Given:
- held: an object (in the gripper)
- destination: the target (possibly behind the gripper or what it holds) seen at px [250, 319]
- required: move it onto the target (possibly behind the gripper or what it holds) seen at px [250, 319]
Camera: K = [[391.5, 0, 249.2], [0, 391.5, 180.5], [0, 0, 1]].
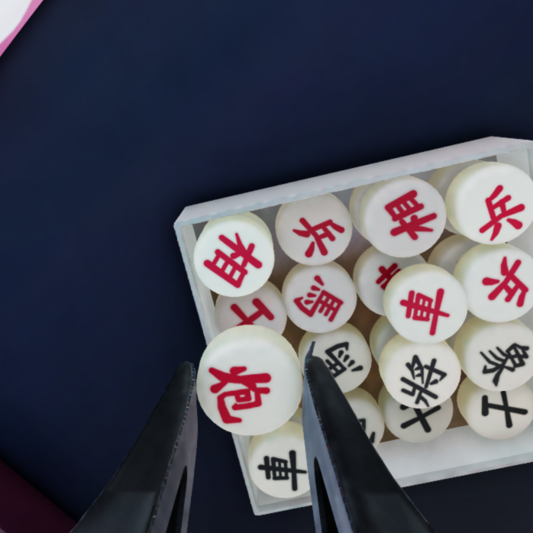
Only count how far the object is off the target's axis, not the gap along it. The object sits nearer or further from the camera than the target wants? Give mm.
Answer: Nearer, 6.2 mm.
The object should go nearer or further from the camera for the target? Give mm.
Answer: Further, 6.2 mm.
